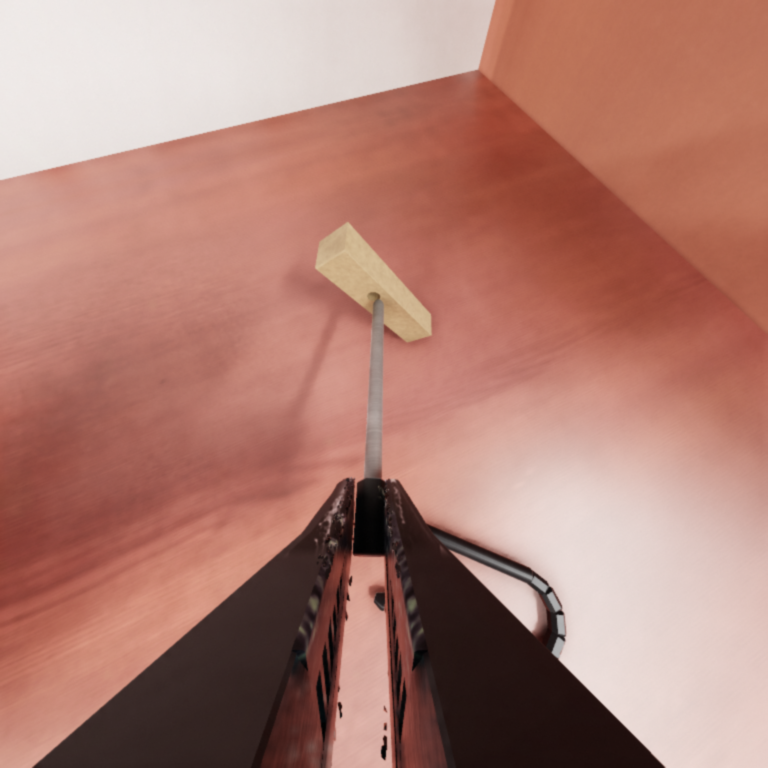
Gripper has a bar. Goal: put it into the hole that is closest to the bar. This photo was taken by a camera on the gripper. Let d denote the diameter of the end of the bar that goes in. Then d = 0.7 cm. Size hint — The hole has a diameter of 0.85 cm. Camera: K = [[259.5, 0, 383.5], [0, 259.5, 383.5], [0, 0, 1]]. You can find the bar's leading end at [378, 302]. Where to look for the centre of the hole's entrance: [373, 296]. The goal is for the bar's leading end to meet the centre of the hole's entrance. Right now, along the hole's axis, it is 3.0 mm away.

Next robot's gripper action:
Tilt the bar's tail end 17° away from the camera, pivoting on its leading end. Move the bar 3.3 mm left and 1.4 mm toward the camera. Then push it straight in.
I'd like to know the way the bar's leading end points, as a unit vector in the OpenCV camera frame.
[0.01, -0.81, 0.59]
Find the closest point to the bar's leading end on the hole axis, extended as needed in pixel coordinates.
[373, 300]
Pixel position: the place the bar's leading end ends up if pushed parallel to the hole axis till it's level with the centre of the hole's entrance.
[378, 298]
